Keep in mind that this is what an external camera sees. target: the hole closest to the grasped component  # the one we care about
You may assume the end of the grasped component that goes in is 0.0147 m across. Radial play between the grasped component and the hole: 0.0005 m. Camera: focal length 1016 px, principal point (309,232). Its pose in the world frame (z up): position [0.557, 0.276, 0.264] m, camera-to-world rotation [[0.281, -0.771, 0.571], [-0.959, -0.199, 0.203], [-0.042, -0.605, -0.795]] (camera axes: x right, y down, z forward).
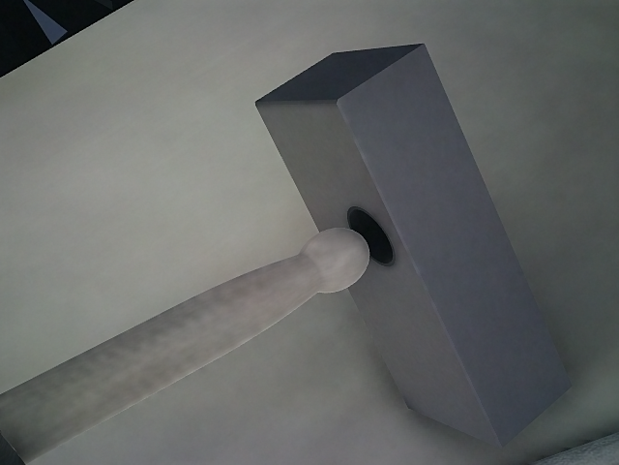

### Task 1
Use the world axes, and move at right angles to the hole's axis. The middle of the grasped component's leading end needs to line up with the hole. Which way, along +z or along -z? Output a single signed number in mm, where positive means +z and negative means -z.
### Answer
0.4

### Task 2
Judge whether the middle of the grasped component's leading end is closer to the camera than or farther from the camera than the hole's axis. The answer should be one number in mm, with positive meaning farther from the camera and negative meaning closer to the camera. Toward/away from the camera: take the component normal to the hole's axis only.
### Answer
0.3

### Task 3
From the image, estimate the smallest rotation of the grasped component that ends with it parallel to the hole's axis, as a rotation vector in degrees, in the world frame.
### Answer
[-7, -10, 1]

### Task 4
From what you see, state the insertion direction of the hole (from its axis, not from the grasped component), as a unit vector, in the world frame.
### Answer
[0.84, -0.55, 0.00]

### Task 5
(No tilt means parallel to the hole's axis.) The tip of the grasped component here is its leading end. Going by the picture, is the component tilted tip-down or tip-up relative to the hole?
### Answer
tip-down

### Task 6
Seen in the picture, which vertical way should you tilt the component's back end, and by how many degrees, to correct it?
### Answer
Down, 7°

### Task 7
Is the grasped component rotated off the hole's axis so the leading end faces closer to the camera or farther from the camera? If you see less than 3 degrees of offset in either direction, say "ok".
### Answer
Farther

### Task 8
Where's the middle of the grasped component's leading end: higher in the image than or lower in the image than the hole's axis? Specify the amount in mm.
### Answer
Lower, 0.4 mm

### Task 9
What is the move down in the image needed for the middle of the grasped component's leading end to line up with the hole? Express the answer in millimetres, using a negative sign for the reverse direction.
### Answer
-0.4
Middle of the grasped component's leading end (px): (363,244)
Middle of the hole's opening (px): (370,236)
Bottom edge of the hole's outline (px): (389,262)
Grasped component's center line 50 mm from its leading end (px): (193,333)
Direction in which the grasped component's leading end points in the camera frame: [0.76, -0.38, 0.52]
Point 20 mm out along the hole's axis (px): (308,282)
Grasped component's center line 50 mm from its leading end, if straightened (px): (198,364)
